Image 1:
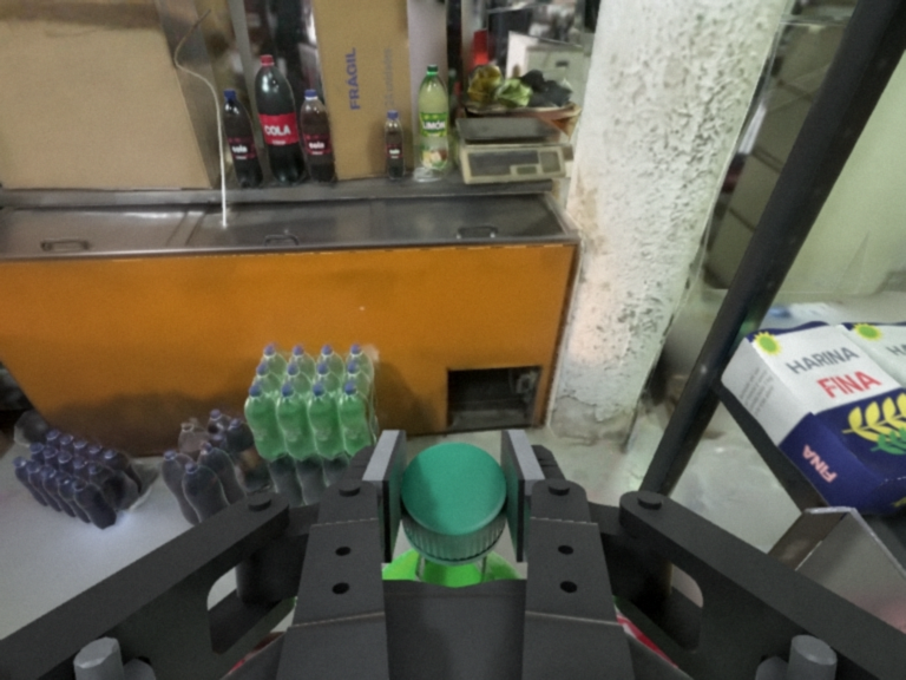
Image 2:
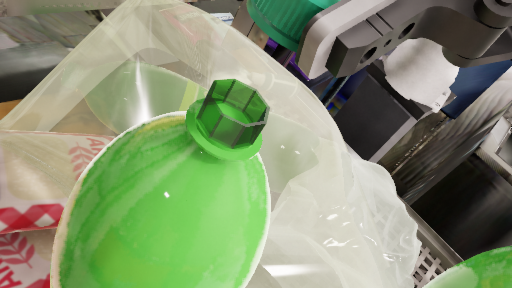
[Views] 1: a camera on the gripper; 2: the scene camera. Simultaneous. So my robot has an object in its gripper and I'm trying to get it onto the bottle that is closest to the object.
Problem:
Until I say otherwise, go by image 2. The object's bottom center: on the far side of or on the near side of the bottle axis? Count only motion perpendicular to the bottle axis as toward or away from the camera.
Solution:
Far side

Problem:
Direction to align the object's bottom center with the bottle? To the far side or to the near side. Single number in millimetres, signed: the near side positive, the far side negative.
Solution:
3
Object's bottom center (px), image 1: (453, 514)
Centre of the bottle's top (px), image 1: (451, 564)
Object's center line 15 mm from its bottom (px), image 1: (453, 485)
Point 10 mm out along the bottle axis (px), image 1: (451, 549)
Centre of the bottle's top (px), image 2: (240, 101)
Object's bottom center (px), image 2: (288, 24)
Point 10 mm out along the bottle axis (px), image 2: (251, 82)
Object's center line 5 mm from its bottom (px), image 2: (296, 12)
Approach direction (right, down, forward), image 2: [-0.43, 0.63, 0.65]
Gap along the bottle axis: 35 mm
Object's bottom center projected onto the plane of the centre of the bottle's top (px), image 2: (244, 99)
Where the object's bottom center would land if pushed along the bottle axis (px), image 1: (452, 572)
